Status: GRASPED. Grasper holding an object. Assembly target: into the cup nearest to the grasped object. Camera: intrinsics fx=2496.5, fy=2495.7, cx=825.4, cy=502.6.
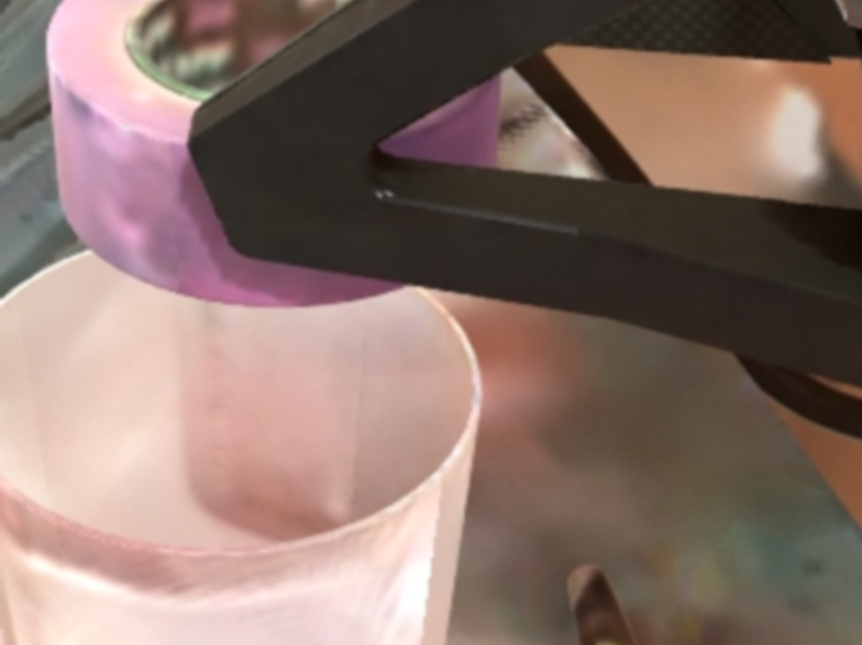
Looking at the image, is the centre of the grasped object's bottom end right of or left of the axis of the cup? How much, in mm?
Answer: right, 6.2 mm
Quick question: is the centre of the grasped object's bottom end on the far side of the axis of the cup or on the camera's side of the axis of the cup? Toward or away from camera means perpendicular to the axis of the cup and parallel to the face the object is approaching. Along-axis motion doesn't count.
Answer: camera's side
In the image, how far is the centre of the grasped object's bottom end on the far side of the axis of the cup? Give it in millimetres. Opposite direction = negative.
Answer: -2.3
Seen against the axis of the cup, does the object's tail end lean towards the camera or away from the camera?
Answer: away
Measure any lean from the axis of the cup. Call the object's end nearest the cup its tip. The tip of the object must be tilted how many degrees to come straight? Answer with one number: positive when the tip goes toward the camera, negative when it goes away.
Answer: -3°
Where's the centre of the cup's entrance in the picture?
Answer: (223, 378)
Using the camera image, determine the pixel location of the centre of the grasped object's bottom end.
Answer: (281, 188)
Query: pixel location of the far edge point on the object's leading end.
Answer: (278, 81)
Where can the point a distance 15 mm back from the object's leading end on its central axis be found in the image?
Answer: (278, 54)
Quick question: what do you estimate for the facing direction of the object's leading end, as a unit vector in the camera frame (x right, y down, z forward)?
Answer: [-0.11, 0.78, 0.62]
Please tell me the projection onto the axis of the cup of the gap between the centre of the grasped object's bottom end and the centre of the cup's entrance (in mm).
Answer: 26.5 mm
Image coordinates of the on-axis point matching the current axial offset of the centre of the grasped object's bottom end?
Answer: (217, 174)
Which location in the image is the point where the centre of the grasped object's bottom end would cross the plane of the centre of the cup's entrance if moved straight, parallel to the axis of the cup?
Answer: (283, 392)
